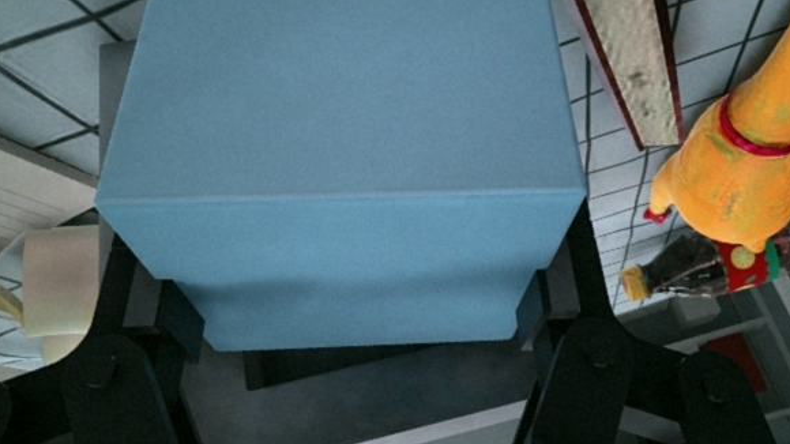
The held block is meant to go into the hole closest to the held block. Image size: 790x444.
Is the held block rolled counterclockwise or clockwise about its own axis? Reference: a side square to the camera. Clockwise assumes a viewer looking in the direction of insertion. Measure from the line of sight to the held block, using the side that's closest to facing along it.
Clockwise
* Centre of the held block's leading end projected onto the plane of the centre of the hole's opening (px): (366,225)
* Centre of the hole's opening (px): (365,228)
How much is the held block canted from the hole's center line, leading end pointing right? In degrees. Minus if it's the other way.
0
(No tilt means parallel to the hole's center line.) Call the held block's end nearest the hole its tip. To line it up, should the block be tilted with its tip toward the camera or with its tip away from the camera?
Tilt it 4° with its tip away from the camera.
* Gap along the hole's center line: 0.0042 m
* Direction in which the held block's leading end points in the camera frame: [-0.05, 0.54, 0.84]
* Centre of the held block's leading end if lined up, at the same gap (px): (365,222)
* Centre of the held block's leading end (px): (366,219)
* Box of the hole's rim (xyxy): [220, 102, 529, 392]
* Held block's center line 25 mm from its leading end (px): (362,168)
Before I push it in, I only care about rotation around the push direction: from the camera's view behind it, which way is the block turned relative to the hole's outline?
Clockwise
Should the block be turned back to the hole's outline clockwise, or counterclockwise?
counterclockwise
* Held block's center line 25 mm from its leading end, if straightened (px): (363,175)
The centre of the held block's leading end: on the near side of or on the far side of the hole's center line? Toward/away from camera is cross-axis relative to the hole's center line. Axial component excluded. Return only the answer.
Far side
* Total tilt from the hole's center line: 4°
